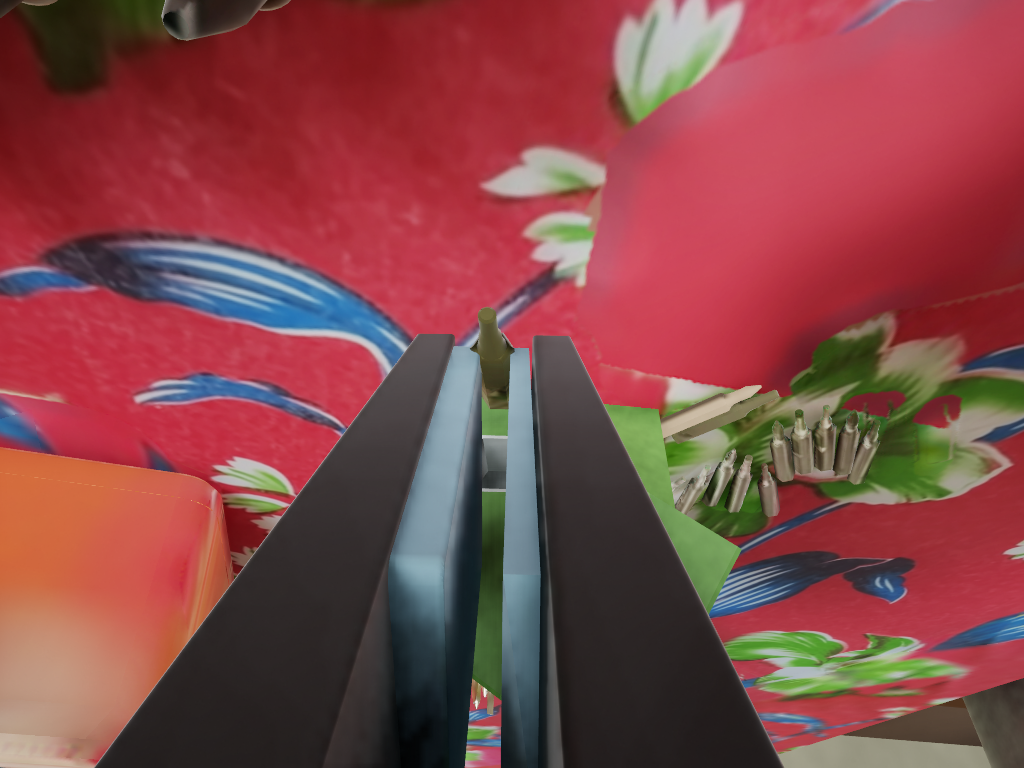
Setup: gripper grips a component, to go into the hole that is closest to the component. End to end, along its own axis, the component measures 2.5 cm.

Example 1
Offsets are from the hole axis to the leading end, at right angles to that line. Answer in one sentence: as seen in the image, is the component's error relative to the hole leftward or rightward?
Its error is rightward.
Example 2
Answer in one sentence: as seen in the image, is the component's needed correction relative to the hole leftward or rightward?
Its needed correction is leftward.
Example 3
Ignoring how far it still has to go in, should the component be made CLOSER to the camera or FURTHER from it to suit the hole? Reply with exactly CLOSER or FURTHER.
CLOSER
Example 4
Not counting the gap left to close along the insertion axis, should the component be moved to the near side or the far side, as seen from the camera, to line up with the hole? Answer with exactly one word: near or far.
near
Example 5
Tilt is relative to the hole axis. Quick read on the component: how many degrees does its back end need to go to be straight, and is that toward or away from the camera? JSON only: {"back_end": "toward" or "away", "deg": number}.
{"back_end": "away", "deg": 7.8}
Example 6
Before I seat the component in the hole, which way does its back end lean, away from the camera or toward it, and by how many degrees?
Toward the camera, by 7.8 degrees.
